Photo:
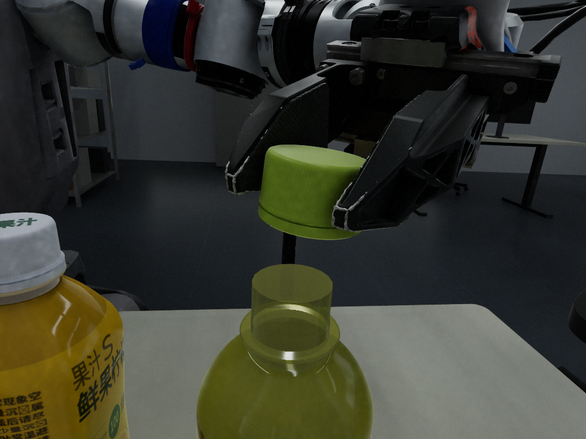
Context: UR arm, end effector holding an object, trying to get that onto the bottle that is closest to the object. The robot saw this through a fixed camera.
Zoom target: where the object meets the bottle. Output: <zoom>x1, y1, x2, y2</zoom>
<zoom>190, 100, 430, 340</zoom>
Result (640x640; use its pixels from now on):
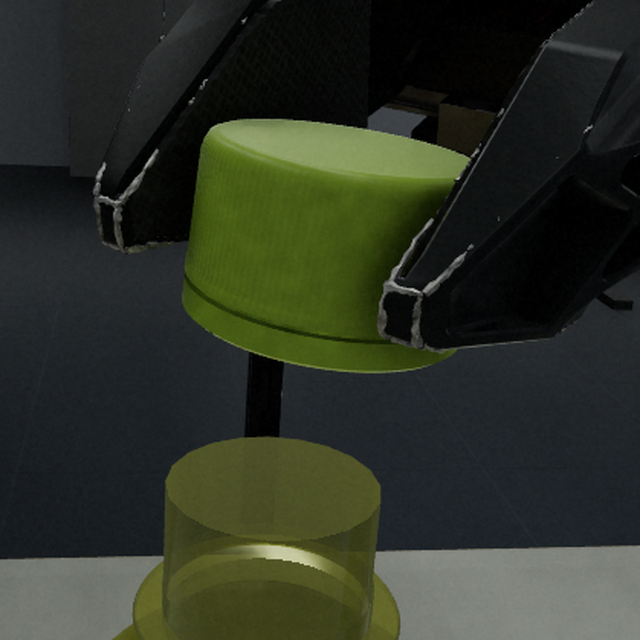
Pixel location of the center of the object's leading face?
x=320, y=317
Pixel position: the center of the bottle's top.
x=273, y=483
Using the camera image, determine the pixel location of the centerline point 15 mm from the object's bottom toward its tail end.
x=343, y=177
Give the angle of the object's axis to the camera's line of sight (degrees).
71°
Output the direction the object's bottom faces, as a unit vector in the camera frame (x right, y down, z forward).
[-0.14, 0.93, 0.34]
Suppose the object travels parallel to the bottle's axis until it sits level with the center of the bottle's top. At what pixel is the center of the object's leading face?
x=307, y=487
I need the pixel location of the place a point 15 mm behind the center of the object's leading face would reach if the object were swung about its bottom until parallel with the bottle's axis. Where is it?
x=331, y=175
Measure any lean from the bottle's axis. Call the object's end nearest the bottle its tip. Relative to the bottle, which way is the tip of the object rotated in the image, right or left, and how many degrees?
Left, 5 degrees
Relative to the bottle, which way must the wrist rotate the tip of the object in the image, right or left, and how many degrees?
Right, 5 degrees
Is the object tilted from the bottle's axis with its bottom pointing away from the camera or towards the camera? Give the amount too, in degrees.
Away, 1°
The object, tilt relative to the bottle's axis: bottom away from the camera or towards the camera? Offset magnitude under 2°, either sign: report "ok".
ok
